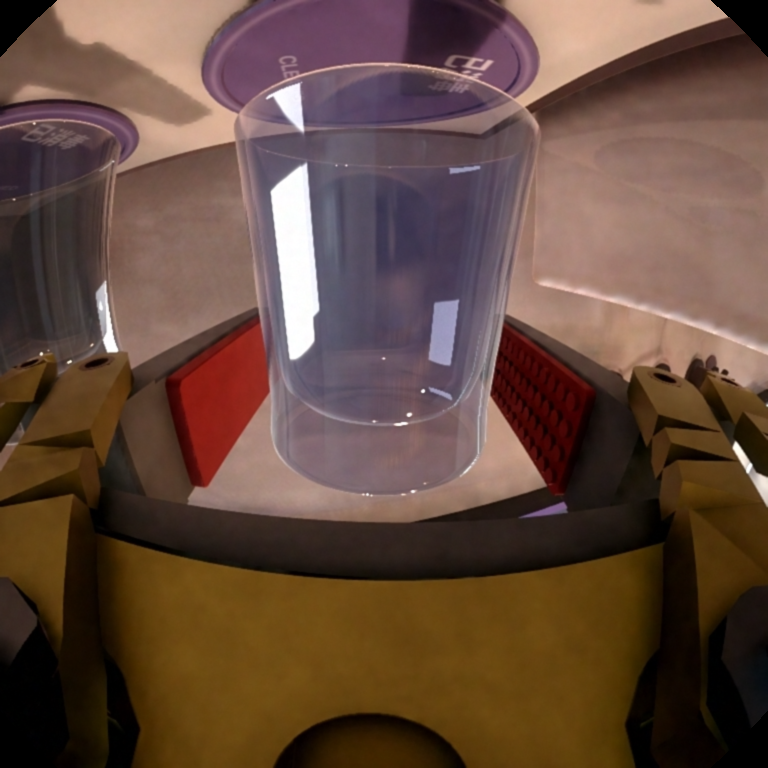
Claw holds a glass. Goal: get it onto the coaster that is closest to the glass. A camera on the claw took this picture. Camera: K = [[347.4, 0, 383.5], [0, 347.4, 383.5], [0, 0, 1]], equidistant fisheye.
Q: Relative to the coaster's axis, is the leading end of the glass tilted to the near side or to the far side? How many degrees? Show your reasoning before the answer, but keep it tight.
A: Leading end at [387, 132]
50 mm back along its center line: [381, 319]
If it were straight, that would be at [394, 318]
The difference has a component of 0.9 px to the near side
At about 0.8 px/mm, that's 0.9 / 0.8 = 1.1 mm
Its rear end leans asin(1.1 / 50) = 1° that way, so its leading end points to the far side
So: 1 deg to the far side
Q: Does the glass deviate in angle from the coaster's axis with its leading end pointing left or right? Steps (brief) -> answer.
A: Leading end at [387, 132]
50 mm back along its center line: [381, 319]
If it were straight, that would be at [394, 318]
The difference has a component of 13.0 px left
At about 3.77 px/mm, that's 13.0 / 3.77 = 3.4 mm
Its rear end leans asin(3.4 / 50) = 4° that way, so its leading end points right
So: Right
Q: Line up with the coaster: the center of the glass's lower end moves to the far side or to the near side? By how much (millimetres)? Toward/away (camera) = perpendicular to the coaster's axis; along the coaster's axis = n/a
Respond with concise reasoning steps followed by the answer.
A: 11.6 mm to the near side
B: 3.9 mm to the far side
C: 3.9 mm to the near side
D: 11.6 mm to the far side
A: Leading end at [387, 132], coaster at [371, 77]
Gap along the axis ≈ 19.5 mm
Pushed straight on, it lands at [384, 70]
Its miss has a component of 6.1 px to the near side
Scale that way ≈ 1.55 px/mm
Offset = 6.1 / 1.55 = 3.9 mm
So: B
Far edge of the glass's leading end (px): [386, 166]
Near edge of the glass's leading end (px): [389, 61]
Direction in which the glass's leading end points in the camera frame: [0.03, -0.93, -0.37]
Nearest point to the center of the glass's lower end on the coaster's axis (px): [373, 137]
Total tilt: 4 deg
